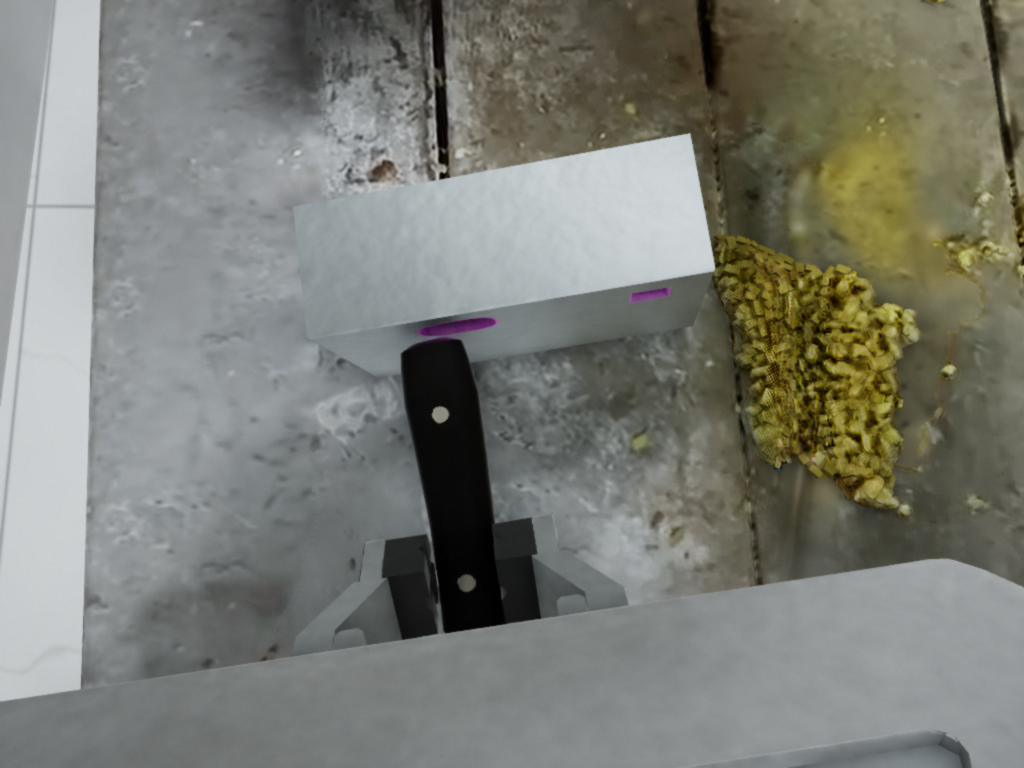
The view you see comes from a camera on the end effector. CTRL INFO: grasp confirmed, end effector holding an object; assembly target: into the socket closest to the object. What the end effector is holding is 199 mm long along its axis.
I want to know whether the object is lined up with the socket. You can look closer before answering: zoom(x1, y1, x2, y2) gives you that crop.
zoom(280, 220, 600, 540)
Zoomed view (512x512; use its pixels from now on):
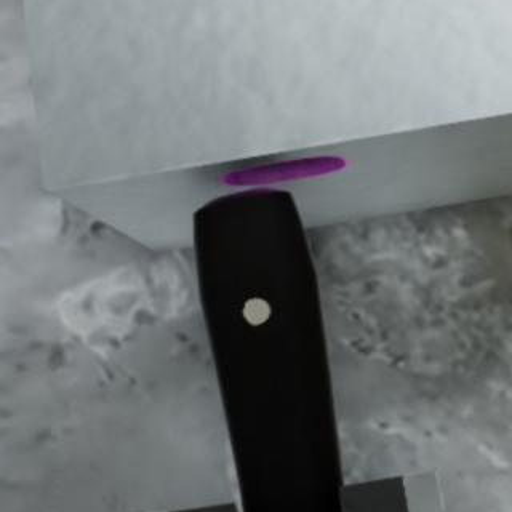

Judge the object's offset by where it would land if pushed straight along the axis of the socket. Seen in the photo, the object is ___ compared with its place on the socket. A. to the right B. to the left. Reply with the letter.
B

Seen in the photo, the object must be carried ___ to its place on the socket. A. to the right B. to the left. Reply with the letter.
A

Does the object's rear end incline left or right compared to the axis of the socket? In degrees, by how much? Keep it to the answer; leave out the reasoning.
Right, 0.4°
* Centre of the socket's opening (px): (284, 171)
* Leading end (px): (245, 192)
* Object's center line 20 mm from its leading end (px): (263, 319)
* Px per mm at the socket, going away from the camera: 1.5
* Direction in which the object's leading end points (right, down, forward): [-0.15, -0.98, 0.14]
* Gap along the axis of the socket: 2.5 mm
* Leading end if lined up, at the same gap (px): (286, 187)
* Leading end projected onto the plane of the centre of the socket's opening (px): (243, 177)
